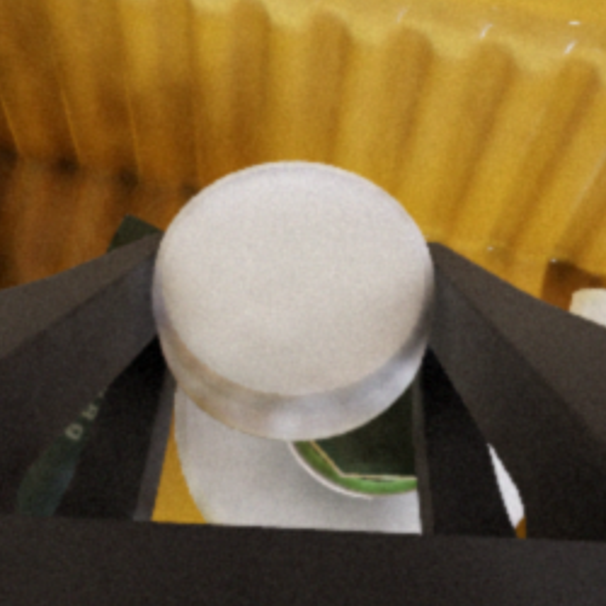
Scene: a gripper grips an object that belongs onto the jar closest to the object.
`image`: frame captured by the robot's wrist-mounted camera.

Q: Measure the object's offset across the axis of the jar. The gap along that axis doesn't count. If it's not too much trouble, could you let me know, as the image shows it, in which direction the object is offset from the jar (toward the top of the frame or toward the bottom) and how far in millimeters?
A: Toward the top of the frame, 5.5 mm
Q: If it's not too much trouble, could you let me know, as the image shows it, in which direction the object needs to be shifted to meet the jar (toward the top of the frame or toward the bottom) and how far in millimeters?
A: Toward the bottom of the frame, 5.5 mm
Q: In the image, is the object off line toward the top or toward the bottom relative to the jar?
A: Toward the top
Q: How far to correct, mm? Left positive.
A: -12.1 mm
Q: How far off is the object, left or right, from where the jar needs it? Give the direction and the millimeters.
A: 12.1 mm left
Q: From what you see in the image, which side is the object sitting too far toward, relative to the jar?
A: The left
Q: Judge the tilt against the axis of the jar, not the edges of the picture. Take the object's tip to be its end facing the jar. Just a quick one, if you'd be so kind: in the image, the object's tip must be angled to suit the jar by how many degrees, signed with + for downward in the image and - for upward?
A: -15.6°
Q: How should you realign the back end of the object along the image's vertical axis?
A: Tilt it down
